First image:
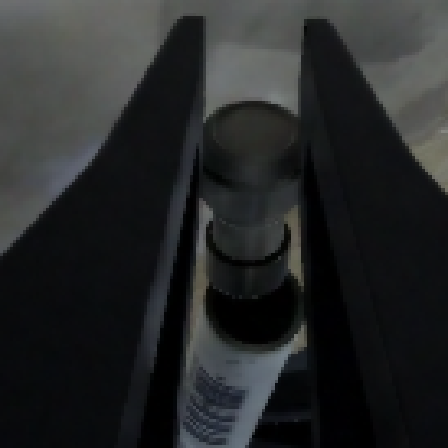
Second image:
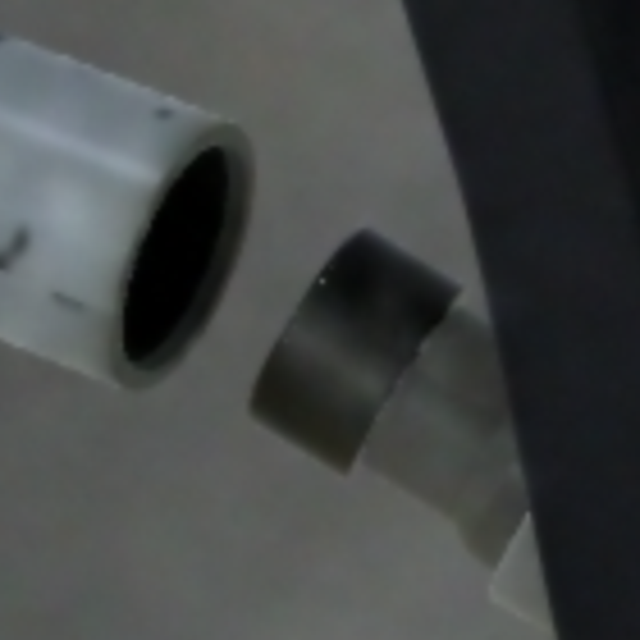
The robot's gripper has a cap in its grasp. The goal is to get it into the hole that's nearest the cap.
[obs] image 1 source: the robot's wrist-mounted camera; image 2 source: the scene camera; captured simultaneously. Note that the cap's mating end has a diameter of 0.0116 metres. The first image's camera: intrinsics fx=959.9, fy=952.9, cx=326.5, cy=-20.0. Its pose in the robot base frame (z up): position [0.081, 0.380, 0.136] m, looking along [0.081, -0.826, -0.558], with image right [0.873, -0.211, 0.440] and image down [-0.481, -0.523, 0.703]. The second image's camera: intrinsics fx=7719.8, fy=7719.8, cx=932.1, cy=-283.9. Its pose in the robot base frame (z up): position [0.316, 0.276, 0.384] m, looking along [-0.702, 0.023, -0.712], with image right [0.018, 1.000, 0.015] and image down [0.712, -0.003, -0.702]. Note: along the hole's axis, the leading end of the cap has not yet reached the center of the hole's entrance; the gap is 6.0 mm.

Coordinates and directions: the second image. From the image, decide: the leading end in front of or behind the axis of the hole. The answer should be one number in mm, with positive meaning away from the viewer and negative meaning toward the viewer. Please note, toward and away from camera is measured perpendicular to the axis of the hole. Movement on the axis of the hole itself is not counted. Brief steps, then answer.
The second image: leading end at [303, 319], hole at [185, 258]
The first image: leading end at [246, 267], hole at [255, 302]
Let g be the gap along the axis, d the offset away from the second image's camera, and s the offset downward in the second image
s ≈ 0.7 mm
In the second image it looks 6.7 mm out along the axis: 0.93 g + 0.37 d = 6.7
In the first image it looks -2.9 mm across the axis (right is positive): -0.98 d + 0.2 s = -2.9
Solving: g = 6.0 mm, d = 3.1 mm
So: +3.1
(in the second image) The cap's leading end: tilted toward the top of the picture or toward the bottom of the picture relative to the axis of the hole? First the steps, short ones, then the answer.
Leading end at [303, 319]
10 mm back along its center line: [471, 423]
If it were straight, that would be at [477, 388]
The difference has a component of 34.3 px toward the bottom of the picture
At about 20.01 px/mm, that's 34.3 / 20.01 = 1.7 mm
Its back end leans asin(1.7 / 10) = 10° that way, so its leading end points toward the top of the picture
So: up
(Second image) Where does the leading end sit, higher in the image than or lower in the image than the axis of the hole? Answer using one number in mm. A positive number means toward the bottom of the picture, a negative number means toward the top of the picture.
+0.7
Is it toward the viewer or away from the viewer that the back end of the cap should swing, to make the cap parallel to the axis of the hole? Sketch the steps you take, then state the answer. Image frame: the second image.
If it were straight, the cap would be seen about 69° from end-on
It's seen about 83° from end-on
Its back end leans 83 - 69 = 14° away from the viewer, so its leading end points toward the viewer
So: toward
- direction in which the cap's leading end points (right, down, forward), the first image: [-0.08, 0.86, 0.51]
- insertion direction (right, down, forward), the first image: [-0.22, 0.68, 0.70]
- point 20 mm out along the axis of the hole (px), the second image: [534, 396]
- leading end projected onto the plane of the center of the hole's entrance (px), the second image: [201, 278]
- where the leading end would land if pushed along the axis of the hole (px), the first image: [239, 286]
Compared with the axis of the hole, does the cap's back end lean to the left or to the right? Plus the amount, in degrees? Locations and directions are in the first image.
11 deg left
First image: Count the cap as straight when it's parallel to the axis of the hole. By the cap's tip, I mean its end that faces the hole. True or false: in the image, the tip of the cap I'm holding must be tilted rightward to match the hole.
False
